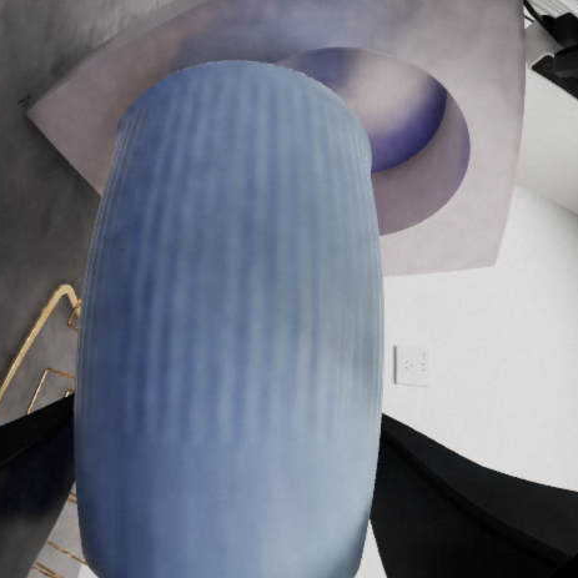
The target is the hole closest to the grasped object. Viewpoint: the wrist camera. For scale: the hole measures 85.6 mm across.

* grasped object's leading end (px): (240, 177)
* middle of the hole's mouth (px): (345, 166)
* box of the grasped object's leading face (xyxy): [113, 59, 370, 245]
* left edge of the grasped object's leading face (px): (117, 172)
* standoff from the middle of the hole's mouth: 0.0111 m
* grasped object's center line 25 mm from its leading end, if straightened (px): (218, 241)
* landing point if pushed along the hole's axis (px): (248, 154)
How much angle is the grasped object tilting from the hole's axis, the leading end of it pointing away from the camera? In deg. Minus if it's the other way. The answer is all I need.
1
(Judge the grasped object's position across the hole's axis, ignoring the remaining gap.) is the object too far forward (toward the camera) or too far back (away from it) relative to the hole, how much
too far back, 3.8 mm
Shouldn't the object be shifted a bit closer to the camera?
Yes
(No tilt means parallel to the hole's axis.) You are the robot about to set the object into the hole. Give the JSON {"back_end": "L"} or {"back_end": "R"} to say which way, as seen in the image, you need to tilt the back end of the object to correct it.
{"back_end": "L"}
